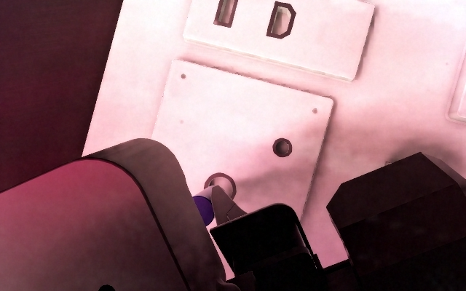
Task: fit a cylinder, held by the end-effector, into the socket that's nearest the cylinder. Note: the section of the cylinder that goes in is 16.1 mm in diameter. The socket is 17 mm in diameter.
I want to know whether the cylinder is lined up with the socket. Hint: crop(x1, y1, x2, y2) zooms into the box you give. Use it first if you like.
crop(180, 160, 280, 260)
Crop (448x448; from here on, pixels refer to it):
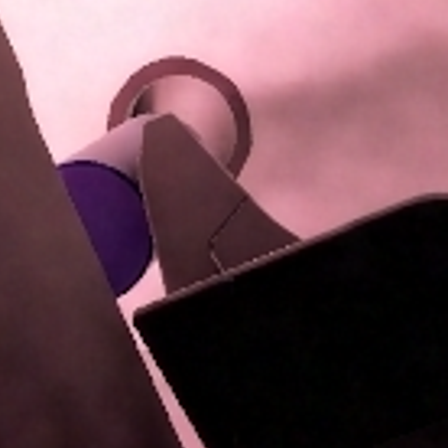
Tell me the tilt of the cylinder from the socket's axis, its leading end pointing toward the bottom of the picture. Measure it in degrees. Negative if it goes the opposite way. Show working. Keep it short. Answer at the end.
Leading end at (155, 171)
30 mm back along its center line: (114, 204)
If it were straight, that would be at (118, 205)
The difference has a component of 0.0 px toward the top of the picture
At about 8.32 px/mm, that's 0.0 / 8.32 = 0.0 mm
Its tail end leans asin(0.0 / 30) = 0° that way
Answer: 0
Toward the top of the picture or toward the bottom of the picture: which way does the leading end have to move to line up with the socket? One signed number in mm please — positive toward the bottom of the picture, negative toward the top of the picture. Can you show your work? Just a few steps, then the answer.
Leading end at (155, 171), socket at (179, 132)
Gap along the axis ≈ 17.1 mm
Pushed straight in, it lands at (173, 155)
Its miss has a component of 22.8 px toward the bottom of the picture
Scale that way ≈ 6.76 px/mm
Offset = 22.8 / 6.76 = 3.4 mm
Answer: -3.4
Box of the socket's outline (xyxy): [122, 75, 235, 190]
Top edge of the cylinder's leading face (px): (155, 113)
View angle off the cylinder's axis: 12°
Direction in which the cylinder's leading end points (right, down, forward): [0.12, 0.00, 0.99]
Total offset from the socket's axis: 3.5 mm
